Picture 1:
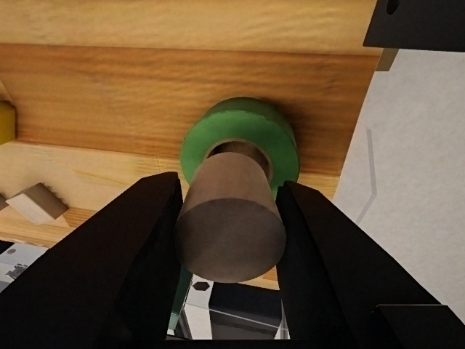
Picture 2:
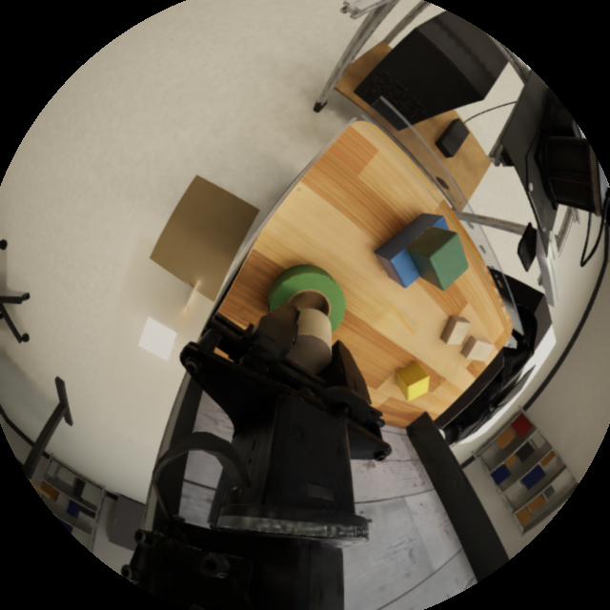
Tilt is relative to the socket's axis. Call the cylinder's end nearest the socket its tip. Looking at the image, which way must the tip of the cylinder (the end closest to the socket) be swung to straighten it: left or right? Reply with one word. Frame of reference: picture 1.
right
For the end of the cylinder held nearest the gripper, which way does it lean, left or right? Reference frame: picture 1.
right
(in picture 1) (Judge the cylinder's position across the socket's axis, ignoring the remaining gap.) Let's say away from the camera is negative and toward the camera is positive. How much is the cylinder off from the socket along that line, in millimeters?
+4.0 mm
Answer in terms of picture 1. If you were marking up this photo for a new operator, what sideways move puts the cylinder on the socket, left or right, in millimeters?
Right, 1.1 mm
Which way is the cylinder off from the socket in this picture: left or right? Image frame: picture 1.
left
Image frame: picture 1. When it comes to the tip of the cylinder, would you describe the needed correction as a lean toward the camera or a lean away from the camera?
Toward
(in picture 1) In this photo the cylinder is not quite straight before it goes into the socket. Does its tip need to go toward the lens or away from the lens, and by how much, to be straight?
Toward the lens, 10°
